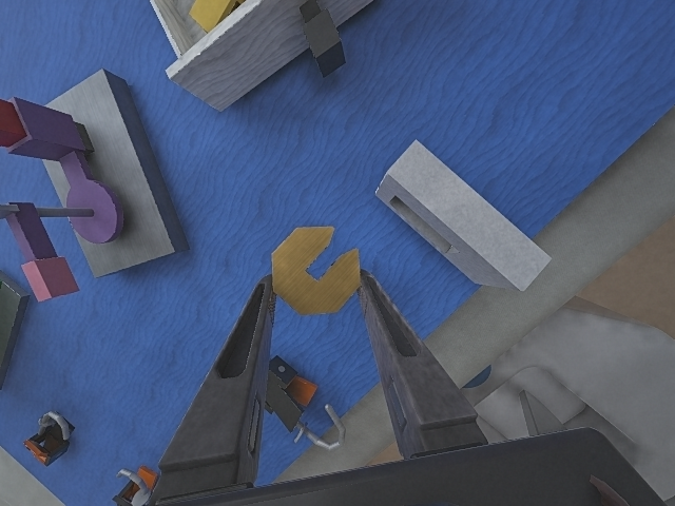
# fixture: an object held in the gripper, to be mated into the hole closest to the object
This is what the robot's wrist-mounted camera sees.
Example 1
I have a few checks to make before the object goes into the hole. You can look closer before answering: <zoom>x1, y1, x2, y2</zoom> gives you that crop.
<zoom>240, 100, 510, 370</zoom>
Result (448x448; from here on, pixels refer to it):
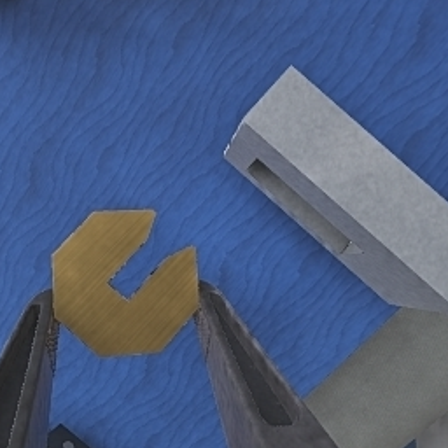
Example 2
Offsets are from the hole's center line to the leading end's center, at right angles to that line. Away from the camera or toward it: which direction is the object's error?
Toward the camera.
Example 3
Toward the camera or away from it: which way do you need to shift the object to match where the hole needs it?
Away
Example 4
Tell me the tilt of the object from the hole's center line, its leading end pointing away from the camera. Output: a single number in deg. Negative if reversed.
+6
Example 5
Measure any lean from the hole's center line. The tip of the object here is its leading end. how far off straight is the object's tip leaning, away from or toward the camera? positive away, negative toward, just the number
+6°
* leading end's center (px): [171, 232]
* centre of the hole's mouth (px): [301, 209]
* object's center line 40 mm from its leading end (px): [88, 324]
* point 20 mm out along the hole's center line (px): [261, 253]
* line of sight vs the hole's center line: 69°
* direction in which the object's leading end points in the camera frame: [0.66, -0.74, 0.14]
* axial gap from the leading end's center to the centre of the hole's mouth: 35 mm
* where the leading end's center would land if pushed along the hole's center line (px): [241, 154]
